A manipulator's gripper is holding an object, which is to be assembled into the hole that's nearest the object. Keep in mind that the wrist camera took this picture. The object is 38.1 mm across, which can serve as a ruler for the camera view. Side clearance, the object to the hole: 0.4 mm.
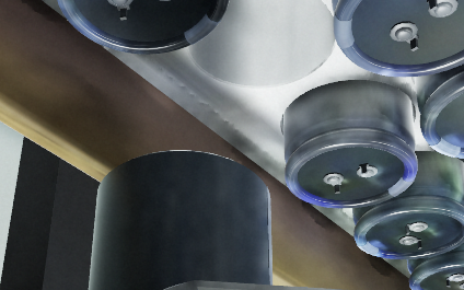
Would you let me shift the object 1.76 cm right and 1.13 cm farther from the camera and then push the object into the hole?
Yes. It's already straight, so go ahead.
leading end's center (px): (183, 197)
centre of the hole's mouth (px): (260, 40)
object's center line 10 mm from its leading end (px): (182, 236)
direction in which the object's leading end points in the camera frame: [0.04, -0.89, 0.46]
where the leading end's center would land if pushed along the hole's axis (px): (192, 9)
